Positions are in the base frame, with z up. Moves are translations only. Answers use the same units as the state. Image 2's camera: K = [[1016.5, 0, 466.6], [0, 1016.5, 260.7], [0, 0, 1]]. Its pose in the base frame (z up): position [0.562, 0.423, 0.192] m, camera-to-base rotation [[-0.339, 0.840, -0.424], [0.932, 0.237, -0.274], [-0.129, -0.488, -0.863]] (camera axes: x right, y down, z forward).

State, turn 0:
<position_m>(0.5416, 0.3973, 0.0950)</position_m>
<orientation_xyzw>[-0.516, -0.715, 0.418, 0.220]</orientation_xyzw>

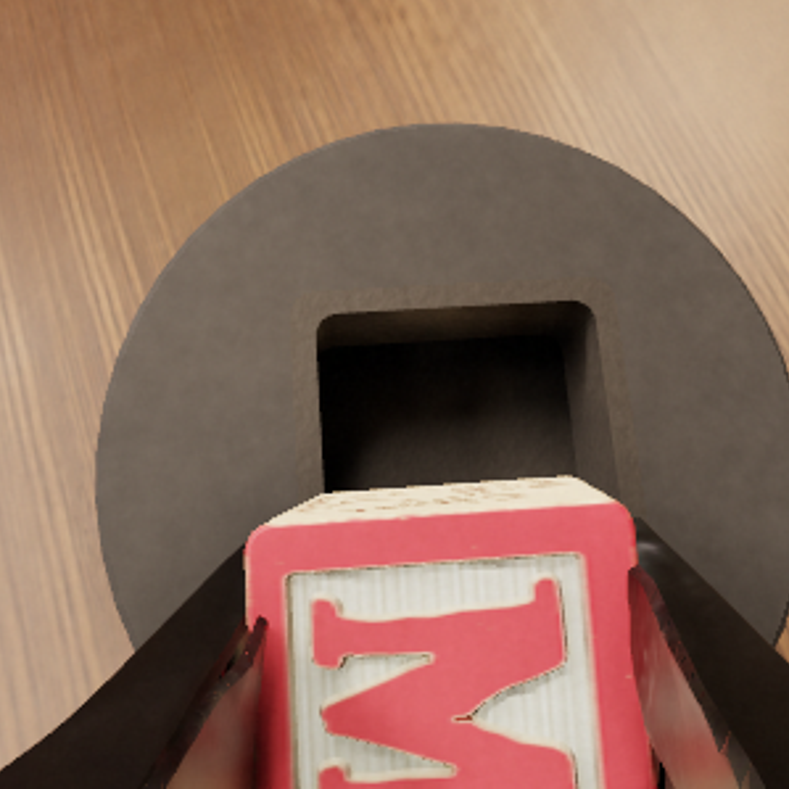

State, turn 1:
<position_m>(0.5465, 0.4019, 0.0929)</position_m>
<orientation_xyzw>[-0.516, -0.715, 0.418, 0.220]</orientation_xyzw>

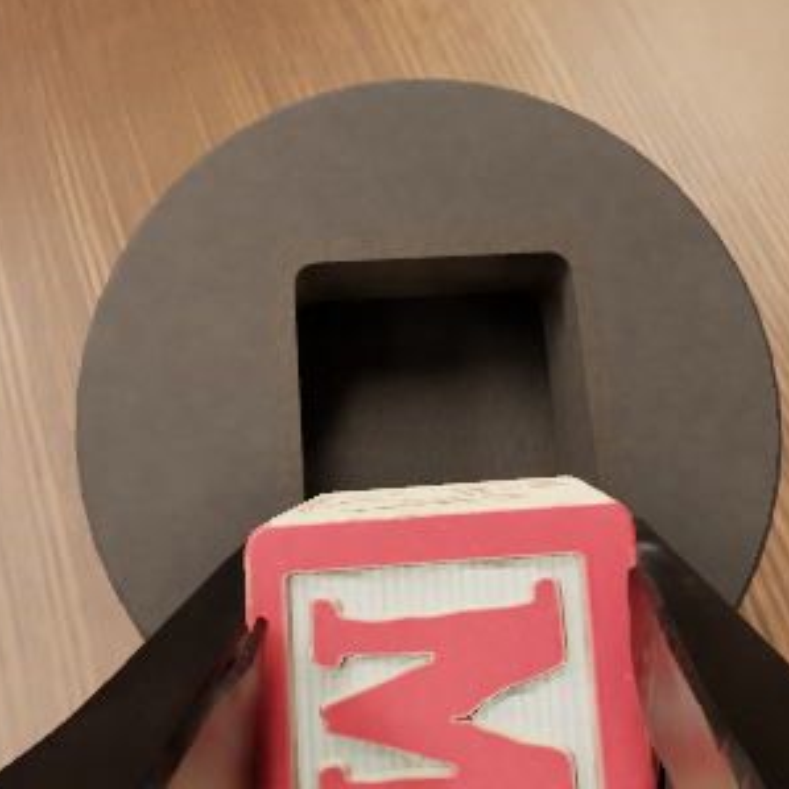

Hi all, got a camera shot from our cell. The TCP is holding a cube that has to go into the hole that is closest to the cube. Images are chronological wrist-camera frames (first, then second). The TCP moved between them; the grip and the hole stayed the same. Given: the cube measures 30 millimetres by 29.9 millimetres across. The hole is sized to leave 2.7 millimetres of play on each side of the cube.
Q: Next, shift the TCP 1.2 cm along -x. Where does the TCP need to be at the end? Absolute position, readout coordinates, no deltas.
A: (0.5345, 0.4019, 0.0929)

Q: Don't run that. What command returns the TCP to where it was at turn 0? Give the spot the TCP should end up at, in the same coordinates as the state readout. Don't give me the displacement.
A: (0.5416, 0.3973, 0.0950)

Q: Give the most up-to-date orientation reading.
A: [-0.516, -0.715, 0.418, 0.220]
